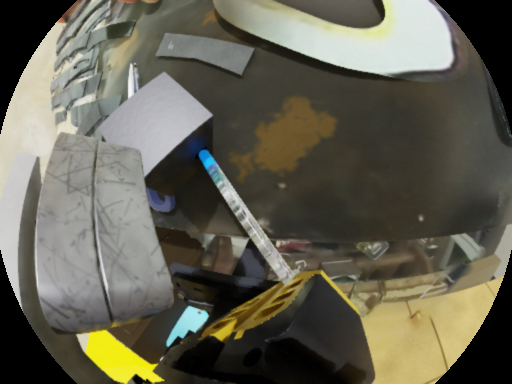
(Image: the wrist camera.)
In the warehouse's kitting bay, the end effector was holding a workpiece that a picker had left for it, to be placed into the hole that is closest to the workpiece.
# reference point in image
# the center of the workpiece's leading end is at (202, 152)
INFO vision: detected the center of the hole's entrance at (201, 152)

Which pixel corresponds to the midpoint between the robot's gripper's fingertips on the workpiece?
(297, 282)
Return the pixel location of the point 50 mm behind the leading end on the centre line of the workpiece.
(240, 209)
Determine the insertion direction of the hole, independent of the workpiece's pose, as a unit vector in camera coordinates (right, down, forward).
[-0.71, -0.70, -0.09]
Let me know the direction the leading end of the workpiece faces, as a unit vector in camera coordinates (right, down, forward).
[-0.57, -0.78, 0.25]
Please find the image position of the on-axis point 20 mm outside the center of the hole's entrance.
(219, 171)
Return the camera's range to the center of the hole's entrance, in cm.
13.8 cm
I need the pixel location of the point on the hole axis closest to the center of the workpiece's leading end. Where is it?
(203, 154)
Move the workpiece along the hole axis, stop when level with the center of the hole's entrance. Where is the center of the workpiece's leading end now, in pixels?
(200, 150)
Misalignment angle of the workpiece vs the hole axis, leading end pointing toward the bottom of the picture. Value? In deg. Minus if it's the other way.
-10
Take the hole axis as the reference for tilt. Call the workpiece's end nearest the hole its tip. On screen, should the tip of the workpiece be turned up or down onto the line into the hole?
down
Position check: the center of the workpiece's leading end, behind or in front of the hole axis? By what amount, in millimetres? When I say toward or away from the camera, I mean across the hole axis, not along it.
Can't tell exactly from this view: probably between 9 mm in front and 3 mm behind. I'd look again from closer, or from another side.
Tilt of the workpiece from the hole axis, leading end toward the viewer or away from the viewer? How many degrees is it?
Away, 19 deg
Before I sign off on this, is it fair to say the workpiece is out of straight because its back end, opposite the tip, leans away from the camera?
No
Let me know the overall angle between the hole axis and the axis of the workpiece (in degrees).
22 deg
